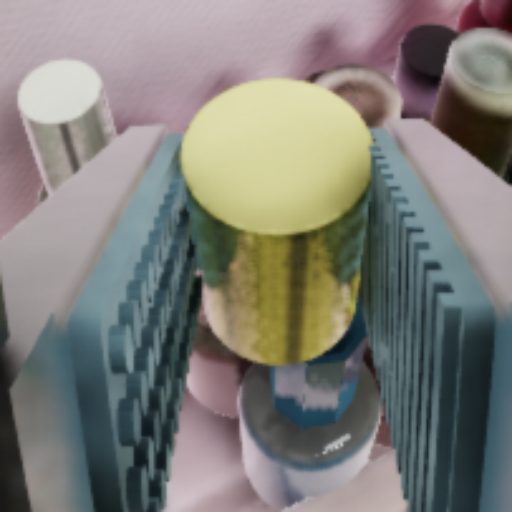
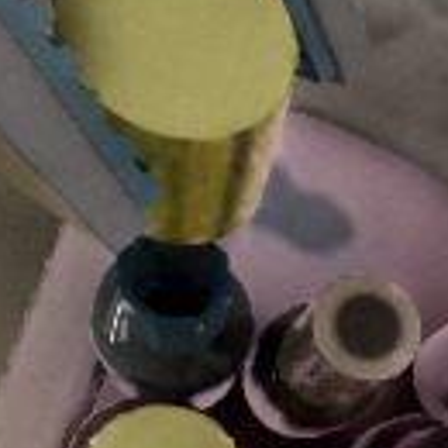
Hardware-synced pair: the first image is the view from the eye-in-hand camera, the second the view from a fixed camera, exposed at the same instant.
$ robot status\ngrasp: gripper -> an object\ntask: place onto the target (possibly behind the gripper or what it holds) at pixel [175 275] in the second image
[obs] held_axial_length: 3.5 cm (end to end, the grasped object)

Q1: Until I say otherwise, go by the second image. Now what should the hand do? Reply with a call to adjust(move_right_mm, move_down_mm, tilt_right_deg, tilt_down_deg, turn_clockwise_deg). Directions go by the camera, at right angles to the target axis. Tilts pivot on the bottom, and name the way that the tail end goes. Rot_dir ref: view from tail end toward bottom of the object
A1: adjust(-0.2, 9.4, 0, 1, 0)

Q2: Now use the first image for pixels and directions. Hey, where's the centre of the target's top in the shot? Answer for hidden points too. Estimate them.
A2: [319, 320]

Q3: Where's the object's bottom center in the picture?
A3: [279, 295]

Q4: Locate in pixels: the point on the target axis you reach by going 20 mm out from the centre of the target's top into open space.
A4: [326, 261]

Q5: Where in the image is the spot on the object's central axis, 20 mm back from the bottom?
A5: [278, 222]

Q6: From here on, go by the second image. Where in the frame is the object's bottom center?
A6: [178, 163]

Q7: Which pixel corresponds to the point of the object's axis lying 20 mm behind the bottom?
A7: [179, 98]

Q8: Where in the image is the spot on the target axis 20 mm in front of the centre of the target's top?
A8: [175, 240]

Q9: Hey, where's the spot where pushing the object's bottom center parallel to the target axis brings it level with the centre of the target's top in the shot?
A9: [178, 212]

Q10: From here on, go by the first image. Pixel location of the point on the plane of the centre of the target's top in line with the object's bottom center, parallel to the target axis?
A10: [278, 358]

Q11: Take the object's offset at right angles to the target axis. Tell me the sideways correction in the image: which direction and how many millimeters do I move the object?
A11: Right, 6 mm

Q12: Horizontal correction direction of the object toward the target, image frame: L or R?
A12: R
